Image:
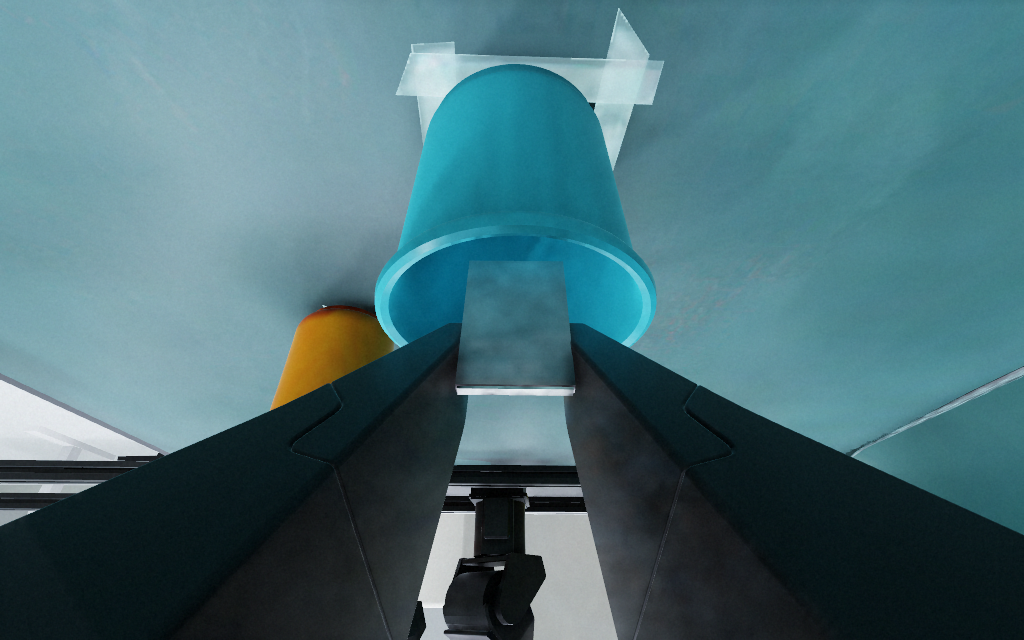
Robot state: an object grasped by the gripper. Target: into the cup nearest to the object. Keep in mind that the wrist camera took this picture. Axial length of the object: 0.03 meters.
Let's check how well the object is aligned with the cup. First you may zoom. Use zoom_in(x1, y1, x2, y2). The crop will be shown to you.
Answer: zoom_in(160, 10, 770, 620)
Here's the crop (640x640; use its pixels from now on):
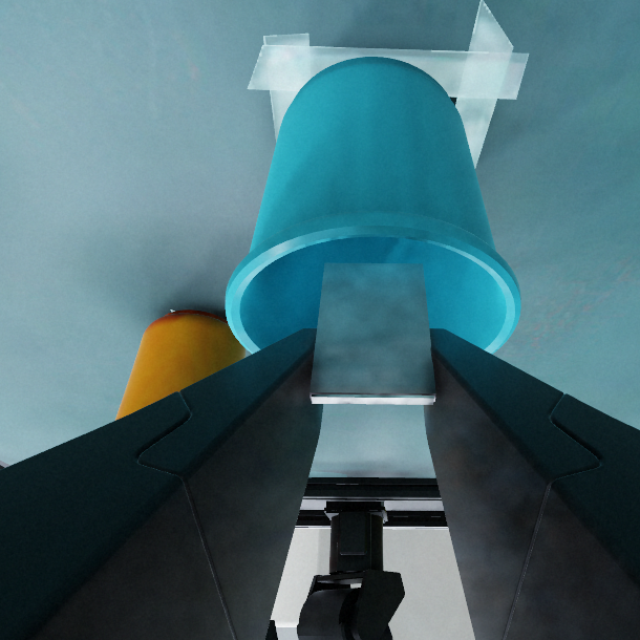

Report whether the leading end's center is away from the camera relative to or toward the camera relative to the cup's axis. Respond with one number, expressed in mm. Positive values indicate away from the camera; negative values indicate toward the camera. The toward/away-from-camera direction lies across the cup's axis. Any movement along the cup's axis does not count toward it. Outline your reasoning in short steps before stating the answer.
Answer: Leading end at (373, 312), cup at (372, 329)
Gap along the axis ≈ 3.9 mm
Pushed straight in, it lands at (373, 297)
Its miss has a component of 32.2 px toward the camera
Scale that way ≈ 2.46 px/mm
Offset = 32.2 / 2.46 = 13.1 mm
So: -13.1

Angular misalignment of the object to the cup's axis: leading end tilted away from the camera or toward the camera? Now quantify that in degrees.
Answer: Away, 11°

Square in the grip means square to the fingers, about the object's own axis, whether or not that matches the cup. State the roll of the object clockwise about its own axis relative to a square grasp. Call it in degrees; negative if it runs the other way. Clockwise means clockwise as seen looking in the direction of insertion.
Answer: 1

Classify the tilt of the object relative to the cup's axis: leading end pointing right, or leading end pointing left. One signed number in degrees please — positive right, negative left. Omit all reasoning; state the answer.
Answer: 1

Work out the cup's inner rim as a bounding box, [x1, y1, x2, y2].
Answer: [237, 239, 508, 385]

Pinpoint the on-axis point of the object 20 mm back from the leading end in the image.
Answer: (372, 391)

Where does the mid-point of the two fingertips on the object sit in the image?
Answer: (381, 344)

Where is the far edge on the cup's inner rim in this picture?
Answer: (373, 386)

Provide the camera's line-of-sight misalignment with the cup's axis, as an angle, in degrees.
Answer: 58°

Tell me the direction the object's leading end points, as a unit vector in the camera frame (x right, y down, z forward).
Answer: [0.01, -0.73, 0.68]
